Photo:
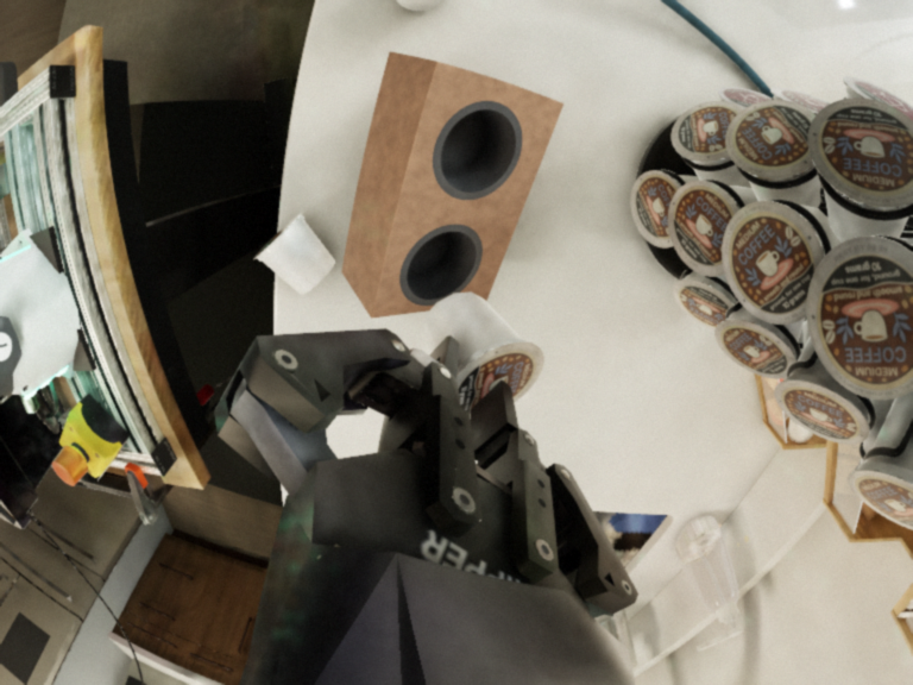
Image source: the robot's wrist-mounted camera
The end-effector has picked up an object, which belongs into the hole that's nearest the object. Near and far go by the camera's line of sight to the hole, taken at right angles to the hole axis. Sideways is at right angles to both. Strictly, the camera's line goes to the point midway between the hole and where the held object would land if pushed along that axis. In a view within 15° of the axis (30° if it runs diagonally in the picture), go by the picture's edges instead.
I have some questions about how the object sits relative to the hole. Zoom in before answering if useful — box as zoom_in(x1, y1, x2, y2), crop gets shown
zoom_in(270, 140, 540, 410)
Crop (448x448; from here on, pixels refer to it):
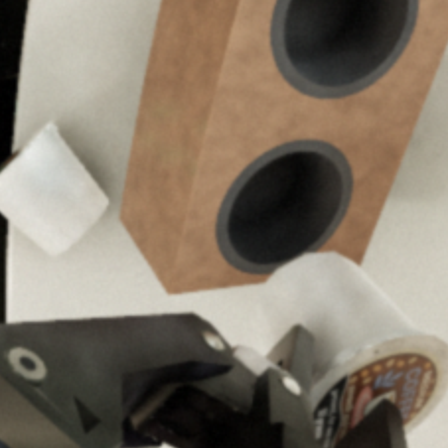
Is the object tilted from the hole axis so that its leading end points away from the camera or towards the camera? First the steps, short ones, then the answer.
If it were straight, the object would be seen about 53° from end-on
It's seen about 49° from end-on
Its tail end leans 53 - 49 = 4° towards the camera, so its leading end points away from the camera
=> away
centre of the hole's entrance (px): (287, 210)
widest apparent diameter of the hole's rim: 133 px
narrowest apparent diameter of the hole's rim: 91 px
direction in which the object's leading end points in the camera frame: [-0.42, -0.66, 0.62]
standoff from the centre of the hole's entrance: 34.9 mm
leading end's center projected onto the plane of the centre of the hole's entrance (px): (252, 236)
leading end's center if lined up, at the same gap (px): (344, 268)
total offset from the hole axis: 15.1 mm
